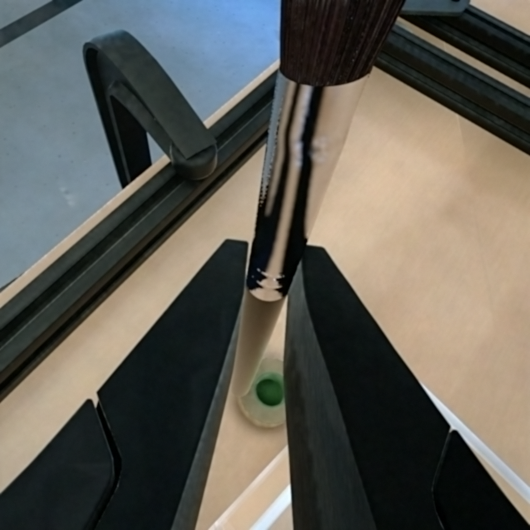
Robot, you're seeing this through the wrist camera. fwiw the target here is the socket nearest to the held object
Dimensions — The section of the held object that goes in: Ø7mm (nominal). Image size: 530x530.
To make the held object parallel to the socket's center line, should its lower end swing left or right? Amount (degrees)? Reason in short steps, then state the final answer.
Lower end at [239, 387]
50 mm back along its center line: [251, 343]
If it were straight, that would be at [253, 349]
The difference has a component of 1.7 px left
At about 4.17 px/mm, that's 1.7 / 4.17 = 0.4 mm
Its rear end leans asin(0.4 / 50) = 0° that way
Answer: 0°

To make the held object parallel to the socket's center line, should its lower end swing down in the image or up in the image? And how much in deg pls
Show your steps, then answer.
Lower end at [239, 387]
50 mm back along its center line: [251, 343]
If it were straight, that would be at [253, 349]
The difference has a component of 6.0 px up in the image
At about 4.11 px/mm, that's 6.0 / 4.11 = 1.5 mm
Its rear end leans asin(1.5 / 50) = 2° that way, so its lower end points down in the image
Answer: 2° up

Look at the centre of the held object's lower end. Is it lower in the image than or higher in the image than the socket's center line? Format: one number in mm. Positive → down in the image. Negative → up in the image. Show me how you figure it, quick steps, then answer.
Lower end at [239, 387], socket at [271, 389]
Gap along the axis ≈ 18.0 mm
Pushed straight in, it lands at [236, 396]
Its miss has a component of 7.5 px down in the image
Scale that way ≈ 2.68 px/mm
Offset = 7.5 / 2.68 = 2.8 mm
Answer: +2.8
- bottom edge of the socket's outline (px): [271, 406]
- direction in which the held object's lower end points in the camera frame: [-0.11, 0.47, 0.88]
